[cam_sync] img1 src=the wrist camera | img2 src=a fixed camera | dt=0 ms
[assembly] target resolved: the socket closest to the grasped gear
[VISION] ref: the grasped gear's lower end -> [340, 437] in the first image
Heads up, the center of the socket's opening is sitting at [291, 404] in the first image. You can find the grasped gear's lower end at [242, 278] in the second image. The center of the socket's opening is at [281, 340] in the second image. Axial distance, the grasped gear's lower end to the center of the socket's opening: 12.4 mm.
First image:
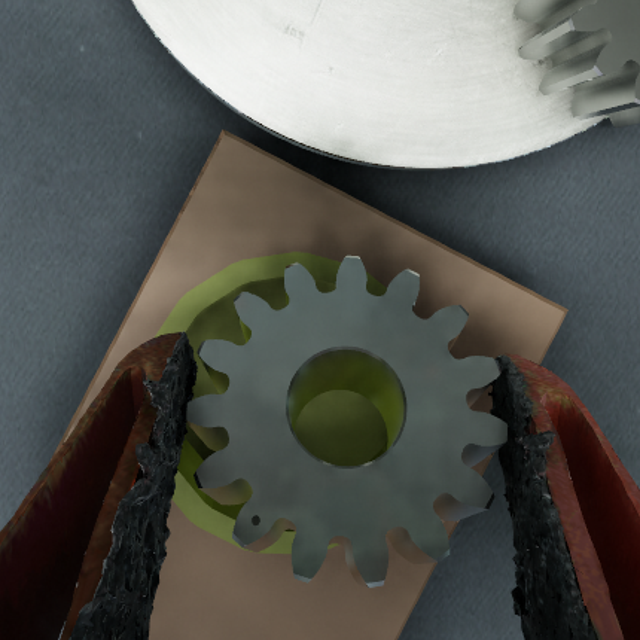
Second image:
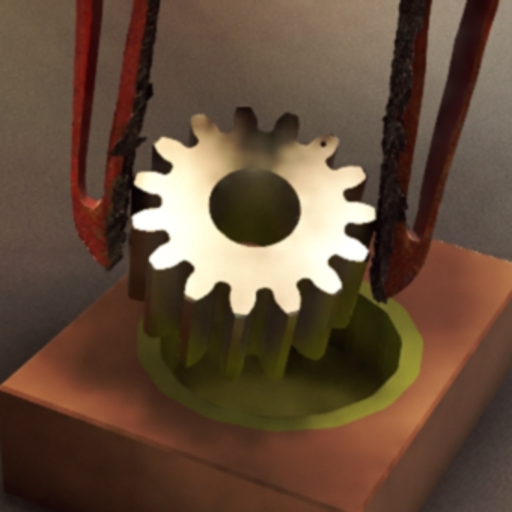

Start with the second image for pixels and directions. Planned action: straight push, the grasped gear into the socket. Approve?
No. Tilt the grasped gear's back end 4° left and 27° away from the camera, pivoting on its leading end. Shift the grasped gear 7.6 mm right and 1.7 mm toward the camera. Then push it straight in.
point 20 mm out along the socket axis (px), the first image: [295, 442]
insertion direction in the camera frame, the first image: [-0.05, -0.02, 1.00]
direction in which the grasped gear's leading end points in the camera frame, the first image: [0.02, 0.44, 0.90]
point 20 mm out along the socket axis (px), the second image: [286, 250]
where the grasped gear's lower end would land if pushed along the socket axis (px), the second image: [240, 333]
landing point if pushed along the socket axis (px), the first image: [333, 414]
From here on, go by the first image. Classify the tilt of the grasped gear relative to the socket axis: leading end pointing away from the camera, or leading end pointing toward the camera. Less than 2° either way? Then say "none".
away
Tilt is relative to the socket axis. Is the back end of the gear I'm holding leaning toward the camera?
Yes.
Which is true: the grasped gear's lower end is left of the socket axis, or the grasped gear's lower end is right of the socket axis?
right
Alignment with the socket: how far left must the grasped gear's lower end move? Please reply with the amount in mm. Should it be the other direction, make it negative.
7.1
